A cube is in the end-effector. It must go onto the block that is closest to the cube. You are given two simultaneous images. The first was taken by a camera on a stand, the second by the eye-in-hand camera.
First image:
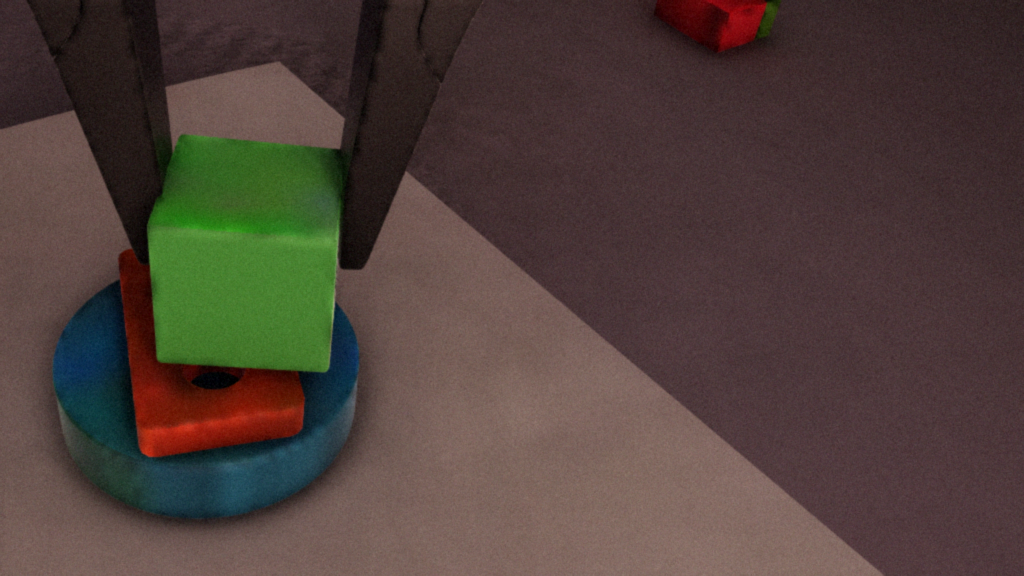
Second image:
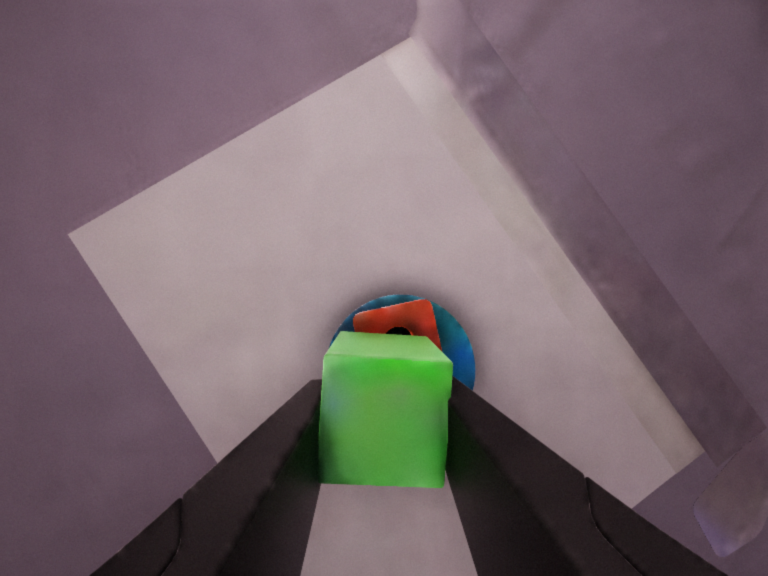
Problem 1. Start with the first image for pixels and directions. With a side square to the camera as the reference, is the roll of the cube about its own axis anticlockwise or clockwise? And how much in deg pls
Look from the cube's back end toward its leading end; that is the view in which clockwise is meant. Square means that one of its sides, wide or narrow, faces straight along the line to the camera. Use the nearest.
6 degrees clockwise
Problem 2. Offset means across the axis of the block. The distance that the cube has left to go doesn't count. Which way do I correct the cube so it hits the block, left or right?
left
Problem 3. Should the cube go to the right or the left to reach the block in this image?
The left
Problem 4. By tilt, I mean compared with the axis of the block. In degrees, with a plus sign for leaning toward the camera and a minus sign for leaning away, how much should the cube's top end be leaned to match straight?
+4°
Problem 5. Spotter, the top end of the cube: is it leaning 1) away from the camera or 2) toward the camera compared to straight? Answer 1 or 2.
1
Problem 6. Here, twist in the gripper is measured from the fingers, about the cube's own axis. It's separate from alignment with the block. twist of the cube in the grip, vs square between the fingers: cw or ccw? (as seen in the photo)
cw
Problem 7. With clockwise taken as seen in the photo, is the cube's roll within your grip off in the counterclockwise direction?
No
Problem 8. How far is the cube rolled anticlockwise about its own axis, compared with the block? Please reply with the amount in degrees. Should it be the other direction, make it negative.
-16
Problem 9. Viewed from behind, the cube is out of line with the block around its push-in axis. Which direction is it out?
Clockwise
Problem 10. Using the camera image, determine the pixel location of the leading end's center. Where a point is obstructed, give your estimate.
(253, 316)
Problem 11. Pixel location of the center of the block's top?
(206, 322)
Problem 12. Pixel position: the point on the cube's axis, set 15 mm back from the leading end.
(253, 246)
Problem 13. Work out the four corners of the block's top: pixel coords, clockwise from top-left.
(115, 248), (262, 235), (309, 406), (136, 432)
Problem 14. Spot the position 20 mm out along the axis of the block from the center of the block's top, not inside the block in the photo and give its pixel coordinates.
(202, 231)
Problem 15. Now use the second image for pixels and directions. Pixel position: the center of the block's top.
(405, 374)
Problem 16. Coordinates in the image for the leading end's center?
(381, 377)
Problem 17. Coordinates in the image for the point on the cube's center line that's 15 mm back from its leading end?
(382, 398)
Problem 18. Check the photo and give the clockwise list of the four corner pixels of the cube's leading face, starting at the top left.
(339, 330), (428, 335), (421, 422), (333, 418)
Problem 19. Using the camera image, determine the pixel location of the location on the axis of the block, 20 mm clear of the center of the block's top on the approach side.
(415, 396)
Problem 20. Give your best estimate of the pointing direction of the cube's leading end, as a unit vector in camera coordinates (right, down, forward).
[-0.04, -0.02, 1.00]
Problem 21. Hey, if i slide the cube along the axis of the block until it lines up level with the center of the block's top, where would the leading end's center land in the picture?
(381, 375)
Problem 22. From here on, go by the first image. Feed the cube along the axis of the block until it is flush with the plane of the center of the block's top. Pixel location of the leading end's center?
(253, 321)
